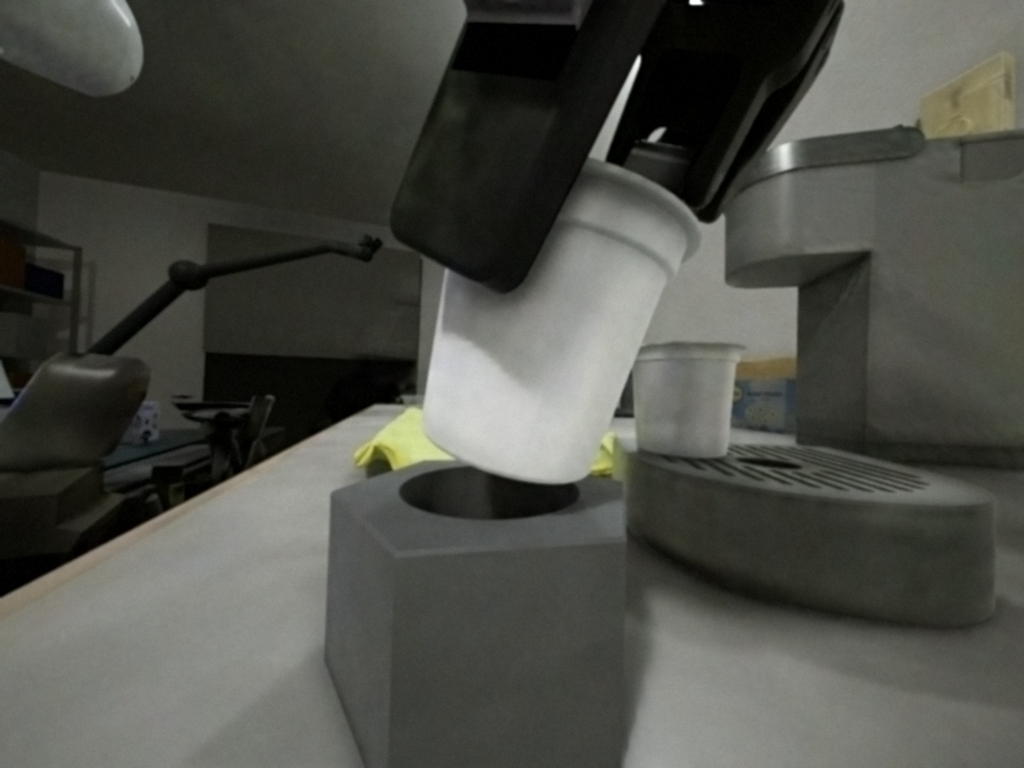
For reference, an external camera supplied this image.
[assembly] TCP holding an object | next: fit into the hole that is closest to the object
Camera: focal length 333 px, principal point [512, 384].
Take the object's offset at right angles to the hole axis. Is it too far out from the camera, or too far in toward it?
Too far in toward the camera, 5.0 mm.

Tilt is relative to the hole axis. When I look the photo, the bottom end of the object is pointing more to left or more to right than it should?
left

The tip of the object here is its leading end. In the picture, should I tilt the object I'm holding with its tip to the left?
No

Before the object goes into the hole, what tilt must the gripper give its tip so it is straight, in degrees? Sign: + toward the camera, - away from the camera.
+9°

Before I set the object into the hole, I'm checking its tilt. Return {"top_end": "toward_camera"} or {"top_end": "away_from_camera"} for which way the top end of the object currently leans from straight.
{"top_end": "toward_camera"}

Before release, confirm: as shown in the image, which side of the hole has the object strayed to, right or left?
Right

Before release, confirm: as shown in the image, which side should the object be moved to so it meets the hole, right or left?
Left

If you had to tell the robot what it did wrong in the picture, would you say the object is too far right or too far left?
I'd say it's too far right.
